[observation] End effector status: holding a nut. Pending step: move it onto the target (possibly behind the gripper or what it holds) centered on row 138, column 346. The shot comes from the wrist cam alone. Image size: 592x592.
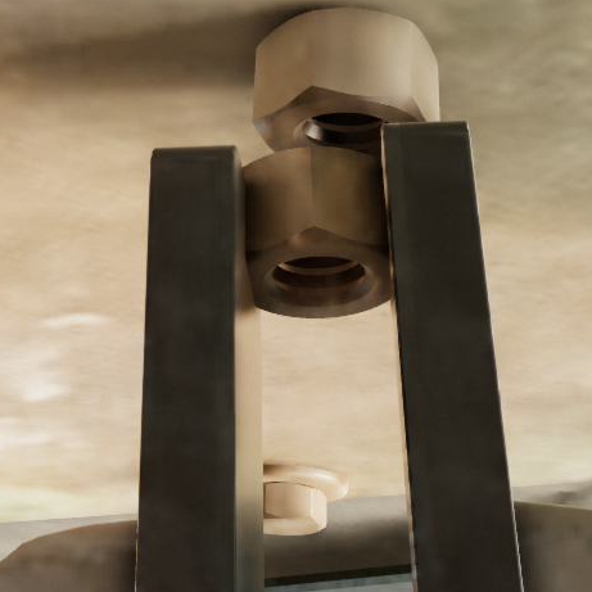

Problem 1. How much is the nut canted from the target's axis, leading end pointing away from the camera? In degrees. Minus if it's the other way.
+5.1
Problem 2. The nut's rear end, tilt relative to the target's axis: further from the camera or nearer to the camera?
Nearer
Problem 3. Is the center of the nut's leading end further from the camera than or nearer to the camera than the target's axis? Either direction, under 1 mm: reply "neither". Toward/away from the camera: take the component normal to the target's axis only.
Further
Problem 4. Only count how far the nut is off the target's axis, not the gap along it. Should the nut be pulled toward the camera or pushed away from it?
pulled
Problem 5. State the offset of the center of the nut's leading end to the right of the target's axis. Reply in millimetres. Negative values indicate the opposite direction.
-2.6
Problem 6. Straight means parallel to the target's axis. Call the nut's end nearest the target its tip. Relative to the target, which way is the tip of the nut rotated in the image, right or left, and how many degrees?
Left, 3.5 degrees
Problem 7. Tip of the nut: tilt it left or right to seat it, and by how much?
Right by 3.5°
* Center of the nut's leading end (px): (314, 188)
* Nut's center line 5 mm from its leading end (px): (317, 241)
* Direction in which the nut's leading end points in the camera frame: [0.00, -0.77, 0.64]
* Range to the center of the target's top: 11.4 cm
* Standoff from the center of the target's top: 3.1 mm
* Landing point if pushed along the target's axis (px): (315, 155)
